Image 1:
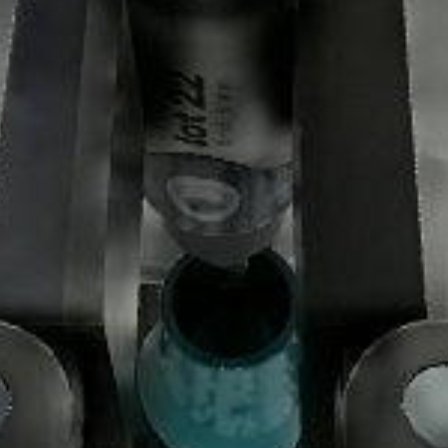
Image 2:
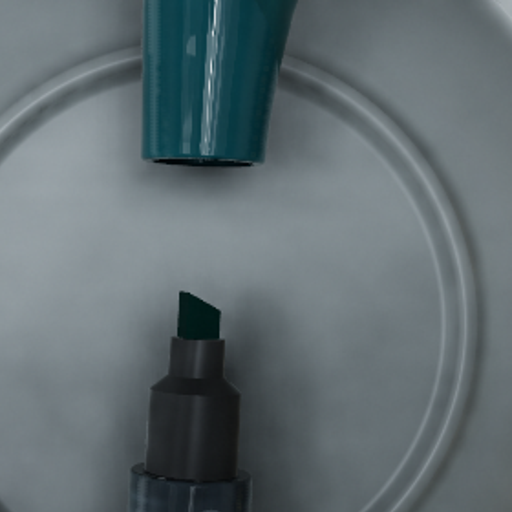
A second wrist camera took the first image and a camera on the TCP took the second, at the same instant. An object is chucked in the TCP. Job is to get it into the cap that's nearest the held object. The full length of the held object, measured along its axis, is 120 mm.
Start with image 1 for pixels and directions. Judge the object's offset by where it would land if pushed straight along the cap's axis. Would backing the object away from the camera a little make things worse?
No
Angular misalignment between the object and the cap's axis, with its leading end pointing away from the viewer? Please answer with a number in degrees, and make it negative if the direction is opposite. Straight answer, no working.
0
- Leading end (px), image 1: (233, 258)
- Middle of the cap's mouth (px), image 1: (231, 301)
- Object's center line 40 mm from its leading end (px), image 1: (226, 69)
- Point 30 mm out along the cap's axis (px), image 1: (229, 187)
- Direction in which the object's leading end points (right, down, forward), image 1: [-0.01, 0.48, 0.88]
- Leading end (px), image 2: (194, 291)
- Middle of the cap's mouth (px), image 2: (202, 162)
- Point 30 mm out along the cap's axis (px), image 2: (188, 386)
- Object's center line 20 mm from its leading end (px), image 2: (186, 440)
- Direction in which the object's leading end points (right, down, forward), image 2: [0.04, -0.99, -0.10]
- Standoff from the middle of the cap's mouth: 17.1 mm
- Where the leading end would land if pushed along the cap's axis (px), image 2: (202, 161)
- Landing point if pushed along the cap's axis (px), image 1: (234, 317)
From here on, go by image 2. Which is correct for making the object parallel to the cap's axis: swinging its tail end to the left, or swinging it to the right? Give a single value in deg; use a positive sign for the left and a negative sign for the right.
1
